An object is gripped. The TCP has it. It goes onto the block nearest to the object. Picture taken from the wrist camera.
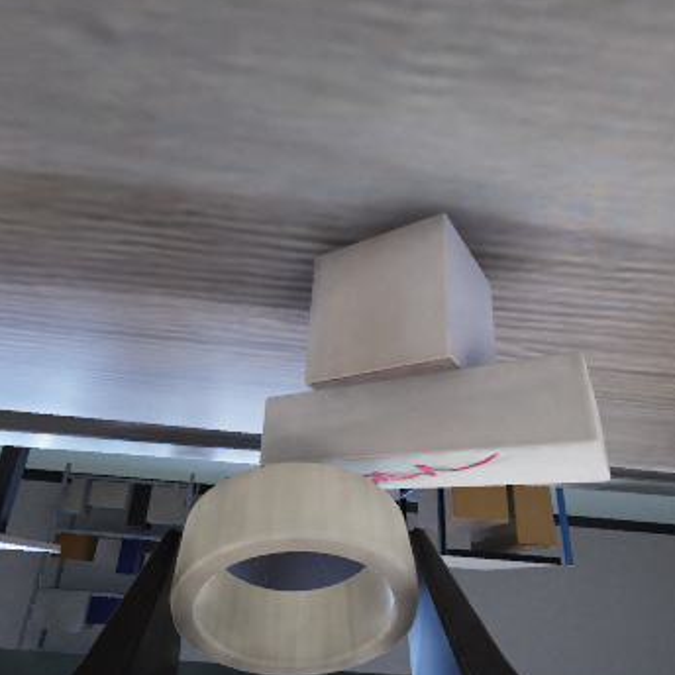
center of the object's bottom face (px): (295, 540)
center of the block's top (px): (426, 474)
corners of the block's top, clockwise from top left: (255, 466), (599, 442), (613, 482), (326, 492)
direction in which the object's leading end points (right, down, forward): [-0.03, -0.54, 0.84]
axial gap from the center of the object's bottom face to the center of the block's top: 13.4 mm
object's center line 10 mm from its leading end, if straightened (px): (291, 598)
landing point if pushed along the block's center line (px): (301, 470)
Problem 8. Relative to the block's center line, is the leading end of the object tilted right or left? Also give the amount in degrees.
8° left
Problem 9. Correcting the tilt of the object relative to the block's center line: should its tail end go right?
no
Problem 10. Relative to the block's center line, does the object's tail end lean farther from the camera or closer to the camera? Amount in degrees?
32° closer
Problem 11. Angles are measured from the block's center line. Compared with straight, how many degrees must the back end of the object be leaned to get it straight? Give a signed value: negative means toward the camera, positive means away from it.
+32°
